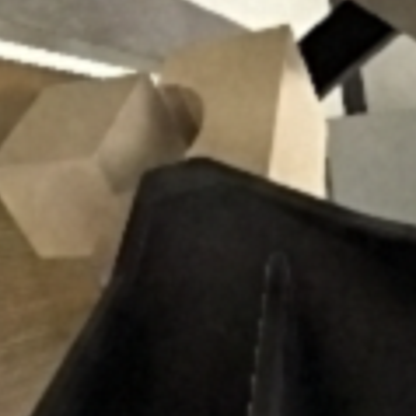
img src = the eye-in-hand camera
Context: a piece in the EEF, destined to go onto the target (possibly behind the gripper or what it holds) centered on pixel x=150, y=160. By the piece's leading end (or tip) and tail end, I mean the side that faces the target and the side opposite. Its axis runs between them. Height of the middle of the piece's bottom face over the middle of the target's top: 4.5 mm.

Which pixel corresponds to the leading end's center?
[163, 189]

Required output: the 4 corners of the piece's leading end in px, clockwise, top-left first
[169, 49], [212, 142], [156, 374], [87, 263]

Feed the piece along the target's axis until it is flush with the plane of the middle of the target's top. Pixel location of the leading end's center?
[145, 191]

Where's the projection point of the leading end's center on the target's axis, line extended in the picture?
[168, 158]

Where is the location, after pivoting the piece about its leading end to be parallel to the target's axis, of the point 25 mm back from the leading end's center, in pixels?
[278, 182]

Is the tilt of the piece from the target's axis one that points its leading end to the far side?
No

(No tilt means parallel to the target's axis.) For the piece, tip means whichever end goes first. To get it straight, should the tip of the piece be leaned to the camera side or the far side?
Lean it 5° to the far side.

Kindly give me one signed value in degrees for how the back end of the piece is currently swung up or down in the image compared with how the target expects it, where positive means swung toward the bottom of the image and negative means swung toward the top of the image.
-3°

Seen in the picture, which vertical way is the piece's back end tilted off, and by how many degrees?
Up, 3°

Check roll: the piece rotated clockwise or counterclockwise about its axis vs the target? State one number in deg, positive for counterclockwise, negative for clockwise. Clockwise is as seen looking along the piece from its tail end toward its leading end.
+1

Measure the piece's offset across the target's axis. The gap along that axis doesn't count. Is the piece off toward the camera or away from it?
toward

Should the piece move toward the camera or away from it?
away
